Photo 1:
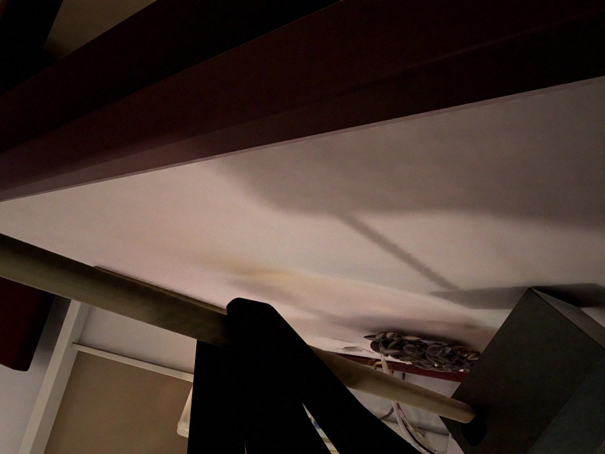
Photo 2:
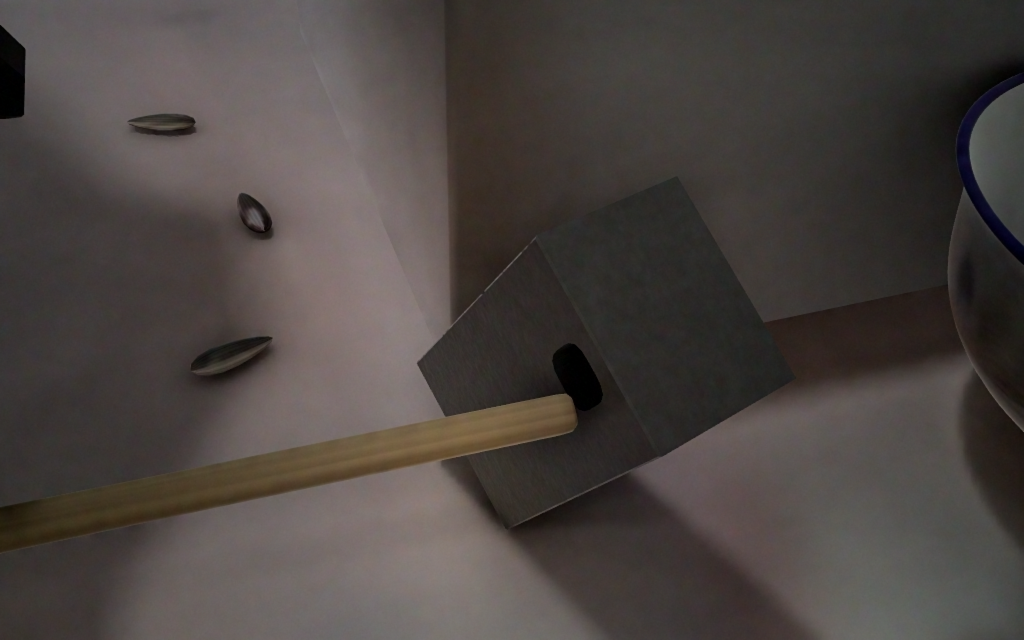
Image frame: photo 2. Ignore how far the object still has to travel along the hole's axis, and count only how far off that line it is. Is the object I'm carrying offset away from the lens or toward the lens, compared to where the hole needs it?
It's offset away from the lens.
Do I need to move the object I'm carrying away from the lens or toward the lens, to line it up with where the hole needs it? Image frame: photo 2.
I need to move it toward the lens.
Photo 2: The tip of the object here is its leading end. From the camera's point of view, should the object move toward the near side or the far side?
Toward the near side.
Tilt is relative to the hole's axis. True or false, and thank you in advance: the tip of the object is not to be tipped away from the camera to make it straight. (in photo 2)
False
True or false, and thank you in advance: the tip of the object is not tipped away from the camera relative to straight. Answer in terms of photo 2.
True
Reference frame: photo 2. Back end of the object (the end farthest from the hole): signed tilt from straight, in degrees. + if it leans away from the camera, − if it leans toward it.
15°
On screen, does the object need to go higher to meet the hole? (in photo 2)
Yes
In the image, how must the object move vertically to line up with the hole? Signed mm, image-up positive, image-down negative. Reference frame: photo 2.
+5 mm
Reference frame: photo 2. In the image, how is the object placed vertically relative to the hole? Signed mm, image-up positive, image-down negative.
-5 mm
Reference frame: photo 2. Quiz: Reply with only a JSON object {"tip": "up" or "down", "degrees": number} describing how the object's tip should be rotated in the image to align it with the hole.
{"tip": "up", "degrees": 15}
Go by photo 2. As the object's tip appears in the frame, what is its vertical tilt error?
Tip tilted down
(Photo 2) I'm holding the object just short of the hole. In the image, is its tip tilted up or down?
Down
